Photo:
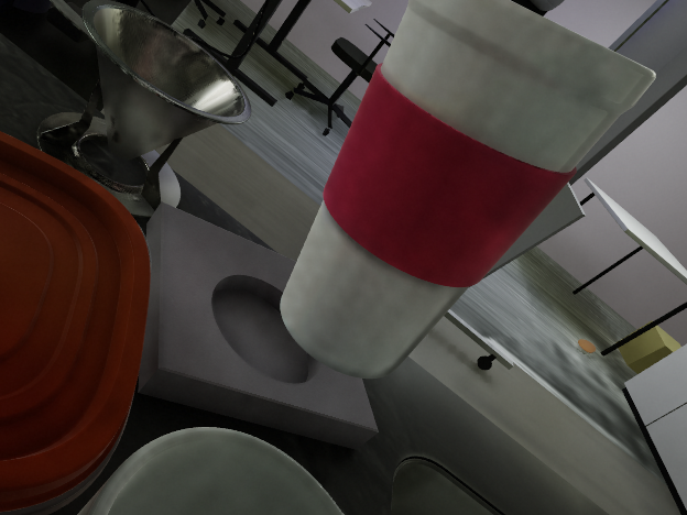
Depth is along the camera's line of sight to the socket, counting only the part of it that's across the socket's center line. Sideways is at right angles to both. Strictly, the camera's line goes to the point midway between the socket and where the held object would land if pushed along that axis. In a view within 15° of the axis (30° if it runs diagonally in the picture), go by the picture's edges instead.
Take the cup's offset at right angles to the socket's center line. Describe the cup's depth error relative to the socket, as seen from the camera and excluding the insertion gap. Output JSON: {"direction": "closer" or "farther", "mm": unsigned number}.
{"direction": "closer", "mm": 9}
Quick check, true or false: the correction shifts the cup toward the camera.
False
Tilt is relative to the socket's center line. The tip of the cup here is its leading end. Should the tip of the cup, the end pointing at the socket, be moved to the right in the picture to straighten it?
No
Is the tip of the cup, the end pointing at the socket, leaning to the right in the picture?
Yes
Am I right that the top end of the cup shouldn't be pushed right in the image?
No
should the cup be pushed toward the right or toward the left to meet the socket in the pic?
toward the left
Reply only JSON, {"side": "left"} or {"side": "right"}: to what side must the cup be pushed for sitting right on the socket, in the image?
{"side": "left"}
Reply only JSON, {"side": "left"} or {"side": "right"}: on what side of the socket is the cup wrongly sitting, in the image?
{"side": "right"}
